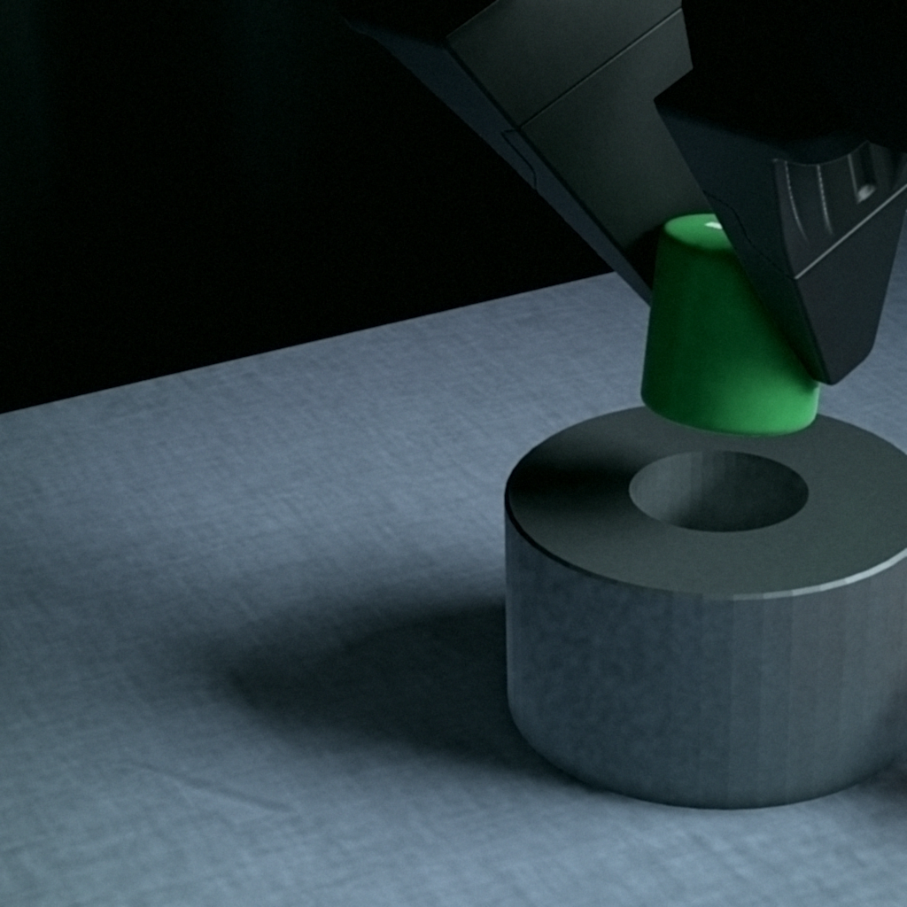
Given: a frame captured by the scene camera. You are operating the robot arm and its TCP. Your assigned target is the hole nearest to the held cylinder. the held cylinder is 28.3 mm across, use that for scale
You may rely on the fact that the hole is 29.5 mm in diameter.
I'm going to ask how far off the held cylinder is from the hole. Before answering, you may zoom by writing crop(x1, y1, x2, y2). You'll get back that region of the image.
crop(427, 140, 907, 620)
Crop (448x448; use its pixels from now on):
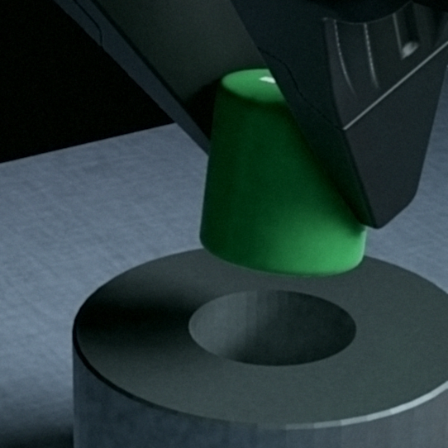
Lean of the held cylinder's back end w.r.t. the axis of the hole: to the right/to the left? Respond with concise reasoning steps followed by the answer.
Lower end at (279, 251)
20 mm back along its center line: (294, 140)
If it were straight, that would be at (282, 145)
The difference has a component of 11.5 px to the right
At about 5.93 px/mm, that's 11.5 / 5.93 = 1.9 mm
Its back end leans asin(1.9 / 20) = 5° that way, so its lower end points to the left
=> right
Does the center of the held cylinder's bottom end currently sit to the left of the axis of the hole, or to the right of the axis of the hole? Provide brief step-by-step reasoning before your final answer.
Lower end at (279, 251), hole at (272, 326)
Gap along the axis ≈ 15.9 mm
Pushed straight in, it lands at (277, 333)
Its miss has a component of 5.5 px to the right
Scale that way ≈ 5.69 px/mm
Offset = 5.5 / 5.69 = 1.0 mm
=> right
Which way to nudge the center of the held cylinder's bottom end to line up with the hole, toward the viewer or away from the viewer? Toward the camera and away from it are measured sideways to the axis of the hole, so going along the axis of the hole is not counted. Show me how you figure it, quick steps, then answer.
Lower end at (279, 251), hole at (272, 326)
Gap along the axis ≈ 15.9 mm
Pushed straight in, it lands at (277, 333)
Its miss has a component of 6.4 px toward the viewer
Scale that way ≈ 2.59 px/mm
Offset = 6.4 / 2.59 = 2.5 mm
=> away
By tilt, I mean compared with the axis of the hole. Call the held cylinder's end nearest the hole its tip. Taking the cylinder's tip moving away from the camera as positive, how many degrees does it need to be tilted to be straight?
8°
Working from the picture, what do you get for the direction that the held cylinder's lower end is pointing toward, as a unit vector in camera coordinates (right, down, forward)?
[-0.08, 0.94, 0.32]
